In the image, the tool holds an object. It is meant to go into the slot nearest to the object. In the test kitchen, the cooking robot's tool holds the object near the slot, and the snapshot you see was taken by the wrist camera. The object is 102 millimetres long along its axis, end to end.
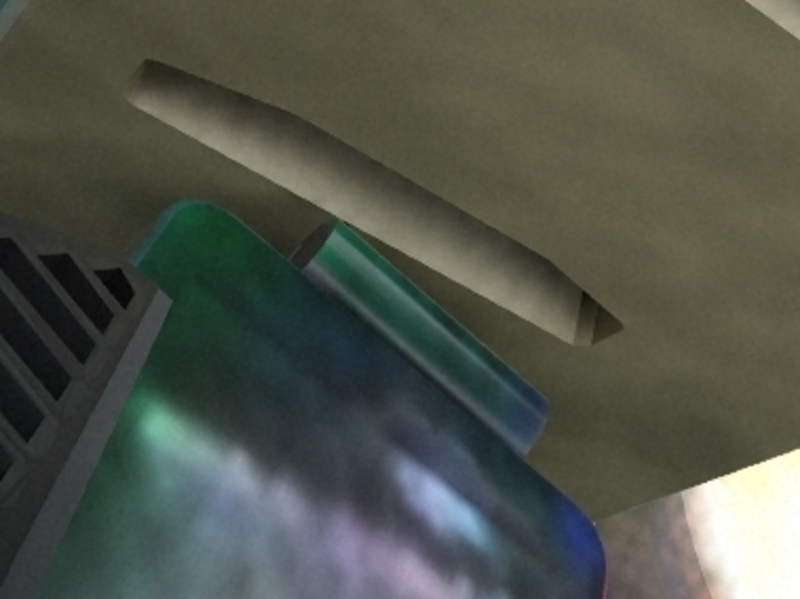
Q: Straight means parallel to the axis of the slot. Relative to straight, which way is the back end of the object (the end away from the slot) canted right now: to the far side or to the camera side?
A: Camera side
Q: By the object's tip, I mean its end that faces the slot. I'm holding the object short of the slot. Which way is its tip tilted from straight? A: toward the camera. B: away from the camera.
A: B
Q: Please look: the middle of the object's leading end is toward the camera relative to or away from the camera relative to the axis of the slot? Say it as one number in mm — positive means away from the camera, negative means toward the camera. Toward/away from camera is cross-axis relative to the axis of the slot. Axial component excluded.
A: 7
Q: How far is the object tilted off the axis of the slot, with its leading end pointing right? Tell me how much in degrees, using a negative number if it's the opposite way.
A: 3
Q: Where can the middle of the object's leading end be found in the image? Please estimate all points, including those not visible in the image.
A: [424, 318]
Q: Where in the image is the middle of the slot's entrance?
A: [396, 211]
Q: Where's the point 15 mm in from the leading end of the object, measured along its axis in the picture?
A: [383, 429]
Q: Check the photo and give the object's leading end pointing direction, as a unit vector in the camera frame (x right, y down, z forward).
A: [0.12, -0.46, 0.88]
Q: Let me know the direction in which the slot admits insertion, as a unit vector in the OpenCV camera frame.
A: [0.16, -0.75, 0.64]
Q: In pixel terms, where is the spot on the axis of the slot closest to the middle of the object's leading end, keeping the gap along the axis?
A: [379, 266]
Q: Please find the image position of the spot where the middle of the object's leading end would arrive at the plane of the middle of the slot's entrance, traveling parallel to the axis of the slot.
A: [439, 264]
